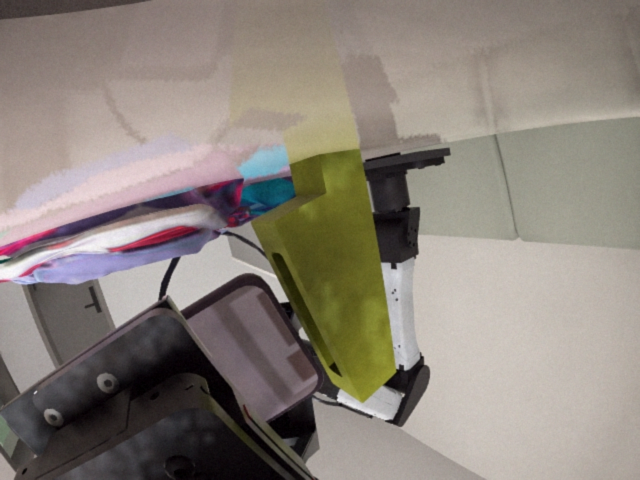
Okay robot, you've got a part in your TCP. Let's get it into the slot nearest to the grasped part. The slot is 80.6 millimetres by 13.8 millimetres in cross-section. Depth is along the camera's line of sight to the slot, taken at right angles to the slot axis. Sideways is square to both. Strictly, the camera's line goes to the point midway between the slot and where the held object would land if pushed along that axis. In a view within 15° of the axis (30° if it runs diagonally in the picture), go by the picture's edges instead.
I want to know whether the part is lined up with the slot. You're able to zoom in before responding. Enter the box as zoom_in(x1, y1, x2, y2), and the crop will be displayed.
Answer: zoom_in(150, 170, 410, 430)
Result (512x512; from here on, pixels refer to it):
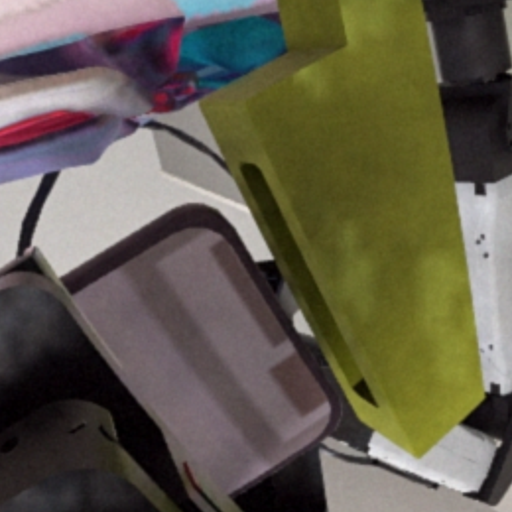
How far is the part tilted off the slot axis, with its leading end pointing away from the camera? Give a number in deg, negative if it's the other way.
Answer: -10
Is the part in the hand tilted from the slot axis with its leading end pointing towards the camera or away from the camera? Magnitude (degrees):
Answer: towards, 10°
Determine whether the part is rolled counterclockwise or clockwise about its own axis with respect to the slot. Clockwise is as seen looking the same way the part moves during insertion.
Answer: counterclockwise
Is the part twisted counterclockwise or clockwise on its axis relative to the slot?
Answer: counterclockwise
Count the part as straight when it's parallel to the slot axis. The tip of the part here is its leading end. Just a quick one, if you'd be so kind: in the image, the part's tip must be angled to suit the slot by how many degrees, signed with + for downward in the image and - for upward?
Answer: -2°
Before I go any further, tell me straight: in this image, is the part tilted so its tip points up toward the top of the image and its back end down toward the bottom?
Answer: No
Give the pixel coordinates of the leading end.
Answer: (285, 314)
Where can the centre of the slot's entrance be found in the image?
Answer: (312, 296)
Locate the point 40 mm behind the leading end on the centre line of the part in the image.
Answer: (154, 397)
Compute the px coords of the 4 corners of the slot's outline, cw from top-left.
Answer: (235, 160), (259, 165), (380, 410), (353, 392)
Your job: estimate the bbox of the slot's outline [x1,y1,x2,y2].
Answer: [235, 160, 380, 410]
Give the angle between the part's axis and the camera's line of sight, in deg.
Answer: 86°
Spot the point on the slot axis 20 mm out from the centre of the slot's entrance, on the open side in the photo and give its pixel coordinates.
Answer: (251, 340)
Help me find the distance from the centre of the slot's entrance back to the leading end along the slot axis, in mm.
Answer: 8.7 mm
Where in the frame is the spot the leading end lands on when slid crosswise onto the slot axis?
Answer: (286, 315)
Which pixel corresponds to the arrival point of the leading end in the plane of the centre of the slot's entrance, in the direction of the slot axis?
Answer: (312, 295)
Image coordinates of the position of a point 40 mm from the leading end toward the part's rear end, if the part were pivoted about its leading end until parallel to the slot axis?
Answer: (156, 404)
